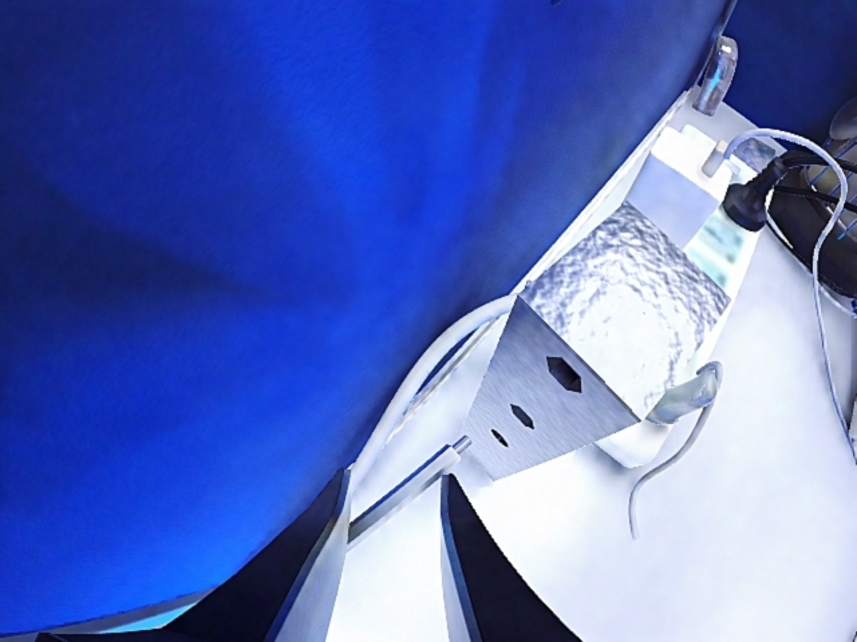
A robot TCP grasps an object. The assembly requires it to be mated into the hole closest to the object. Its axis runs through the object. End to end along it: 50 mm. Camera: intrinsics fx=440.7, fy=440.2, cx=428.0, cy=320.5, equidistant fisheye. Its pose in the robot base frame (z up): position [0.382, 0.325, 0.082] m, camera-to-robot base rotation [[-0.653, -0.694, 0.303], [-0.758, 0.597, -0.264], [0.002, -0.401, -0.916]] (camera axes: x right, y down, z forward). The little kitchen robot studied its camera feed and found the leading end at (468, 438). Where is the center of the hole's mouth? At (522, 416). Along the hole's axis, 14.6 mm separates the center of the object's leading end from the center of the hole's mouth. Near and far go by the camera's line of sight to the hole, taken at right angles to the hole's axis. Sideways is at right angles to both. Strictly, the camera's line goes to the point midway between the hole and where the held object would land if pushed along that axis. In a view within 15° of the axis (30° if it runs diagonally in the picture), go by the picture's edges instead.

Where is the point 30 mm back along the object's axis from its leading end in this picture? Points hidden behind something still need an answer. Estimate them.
(378, 514)
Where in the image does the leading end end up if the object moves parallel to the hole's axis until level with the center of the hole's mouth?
(509, 402)
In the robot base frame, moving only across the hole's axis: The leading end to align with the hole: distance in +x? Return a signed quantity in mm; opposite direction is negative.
-5.1
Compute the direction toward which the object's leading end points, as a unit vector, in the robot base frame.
[0.00, -1.00, -0.02]
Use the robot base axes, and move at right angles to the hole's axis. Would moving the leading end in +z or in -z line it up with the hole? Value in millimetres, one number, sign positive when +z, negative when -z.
-0.1
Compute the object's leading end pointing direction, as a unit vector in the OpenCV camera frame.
[0.76, -0.59, 0.29]
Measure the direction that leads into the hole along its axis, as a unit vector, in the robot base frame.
[0.00, -1.00, 0.00]
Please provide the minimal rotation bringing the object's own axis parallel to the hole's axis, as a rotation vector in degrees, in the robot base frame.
[-1, 0, 0]
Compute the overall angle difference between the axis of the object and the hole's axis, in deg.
1°
